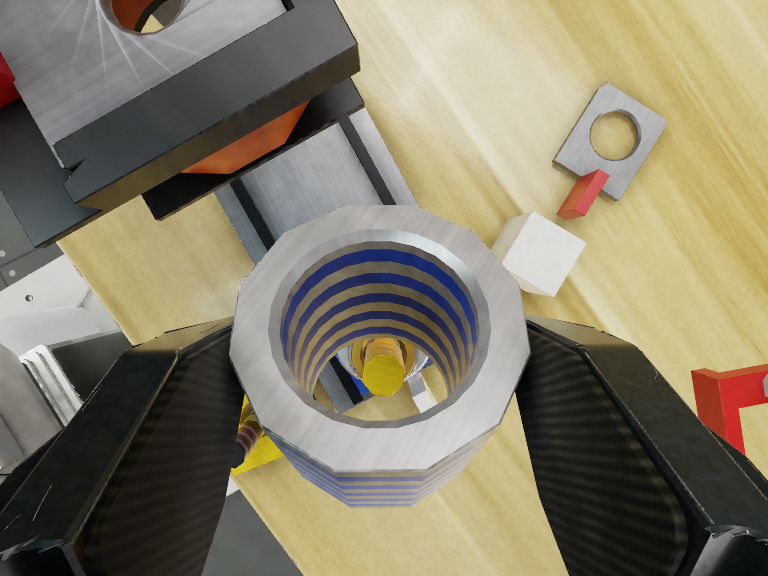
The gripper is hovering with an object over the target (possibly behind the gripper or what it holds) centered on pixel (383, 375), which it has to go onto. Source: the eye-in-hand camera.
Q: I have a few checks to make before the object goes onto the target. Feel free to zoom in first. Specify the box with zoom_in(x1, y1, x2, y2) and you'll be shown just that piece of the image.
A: zoom_in(270, 246, 600, 576)
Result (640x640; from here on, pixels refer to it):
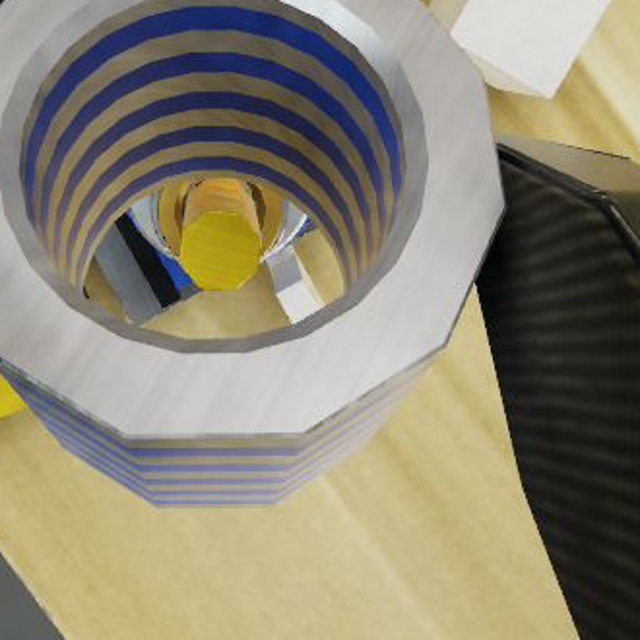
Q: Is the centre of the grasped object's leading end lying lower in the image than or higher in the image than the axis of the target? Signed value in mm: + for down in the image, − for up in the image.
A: +2
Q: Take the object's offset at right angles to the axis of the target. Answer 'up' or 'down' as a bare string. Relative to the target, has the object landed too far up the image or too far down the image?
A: down
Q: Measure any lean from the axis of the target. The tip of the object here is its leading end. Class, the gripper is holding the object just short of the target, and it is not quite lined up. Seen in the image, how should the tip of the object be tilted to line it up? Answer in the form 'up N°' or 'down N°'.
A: up 33°
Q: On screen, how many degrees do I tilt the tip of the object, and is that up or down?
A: 33°, up
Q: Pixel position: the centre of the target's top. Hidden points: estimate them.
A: [220, 251]
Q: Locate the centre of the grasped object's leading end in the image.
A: [213, 302]
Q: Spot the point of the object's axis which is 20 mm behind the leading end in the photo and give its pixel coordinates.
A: [213, 243]
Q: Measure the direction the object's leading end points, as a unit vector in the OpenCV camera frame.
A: [-0.01, 0.51, 0.86]
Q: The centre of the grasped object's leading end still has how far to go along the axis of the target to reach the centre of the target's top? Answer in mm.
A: Can't tell exactly from nearly end-on: probably 9 to 24 mm. A side view would settle it.
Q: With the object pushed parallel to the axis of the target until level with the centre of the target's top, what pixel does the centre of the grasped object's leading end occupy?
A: [214, 264]
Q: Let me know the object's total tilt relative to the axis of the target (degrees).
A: 33 deg
